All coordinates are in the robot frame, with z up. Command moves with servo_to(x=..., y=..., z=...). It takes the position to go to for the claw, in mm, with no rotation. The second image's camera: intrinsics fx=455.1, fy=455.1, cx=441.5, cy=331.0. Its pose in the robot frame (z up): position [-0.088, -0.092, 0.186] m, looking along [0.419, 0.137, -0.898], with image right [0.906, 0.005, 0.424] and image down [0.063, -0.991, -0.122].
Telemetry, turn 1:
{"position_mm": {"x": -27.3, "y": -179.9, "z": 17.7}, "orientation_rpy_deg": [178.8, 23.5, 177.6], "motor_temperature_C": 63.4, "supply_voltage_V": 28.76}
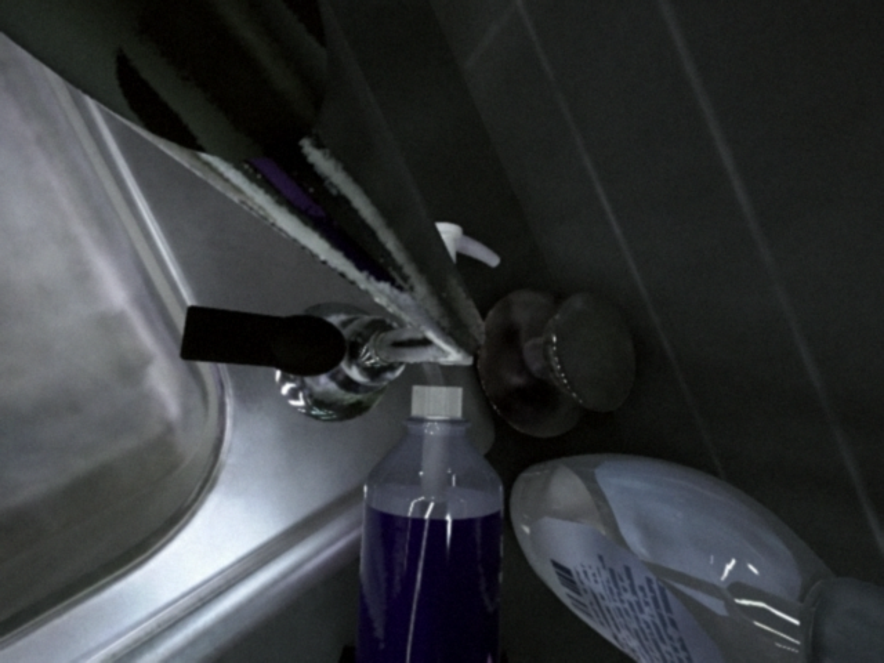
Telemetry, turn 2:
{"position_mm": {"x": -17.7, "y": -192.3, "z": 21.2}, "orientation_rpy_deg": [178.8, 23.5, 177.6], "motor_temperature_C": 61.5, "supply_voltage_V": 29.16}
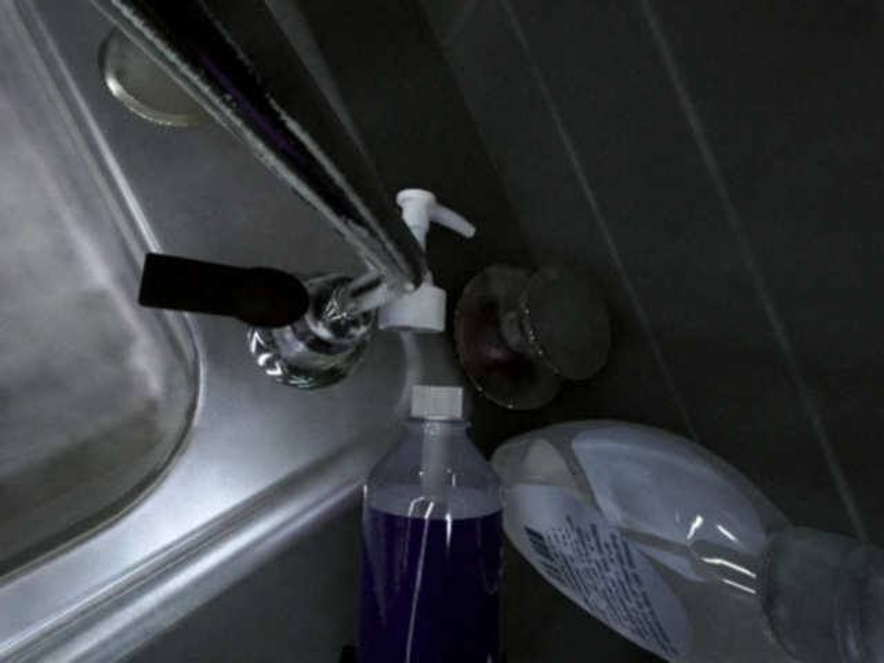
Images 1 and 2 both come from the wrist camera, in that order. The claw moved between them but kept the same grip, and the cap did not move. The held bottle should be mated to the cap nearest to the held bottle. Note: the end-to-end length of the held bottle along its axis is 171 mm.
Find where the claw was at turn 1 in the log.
{"x": -27.3, "y": -179.9, "z": 17.7}
